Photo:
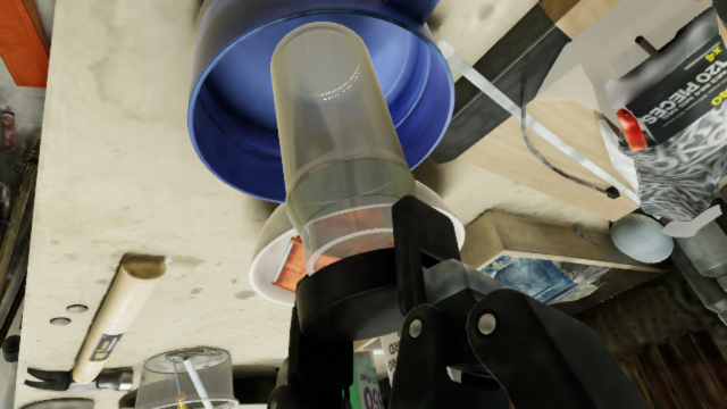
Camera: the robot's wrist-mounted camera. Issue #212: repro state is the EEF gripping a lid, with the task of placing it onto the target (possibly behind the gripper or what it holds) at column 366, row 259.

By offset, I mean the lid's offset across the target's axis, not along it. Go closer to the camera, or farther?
Closer.
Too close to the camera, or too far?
Too far.
